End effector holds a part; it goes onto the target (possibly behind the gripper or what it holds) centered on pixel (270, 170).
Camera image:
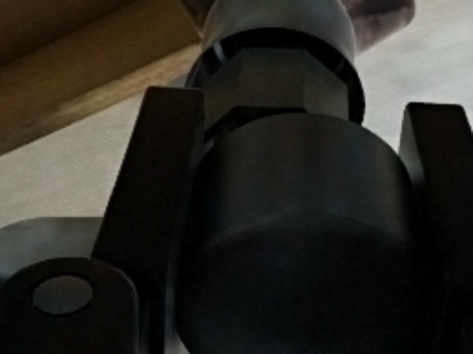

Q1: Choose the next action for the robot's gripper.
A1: Tilt the part's tail end 2° away from the camera, pivoting on its leading end. Shift the part 4.2 mm left and 5.2 mm away from the camera. Then slide it straight on.
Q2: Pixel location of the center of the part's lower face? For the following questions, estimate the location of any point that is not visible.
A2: (302, 206)
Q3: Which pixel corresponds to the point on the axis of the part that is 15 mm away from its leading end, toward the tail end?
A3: (302, 298)
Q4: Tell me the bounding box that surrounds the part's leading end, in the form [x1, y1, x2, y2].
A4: [188, 112, 414, 288]
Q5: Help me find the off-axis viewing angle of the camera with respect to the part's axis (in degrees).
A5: 39°
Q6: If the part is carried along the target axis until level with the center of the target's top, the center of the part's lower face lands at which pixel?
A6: (304, 141)
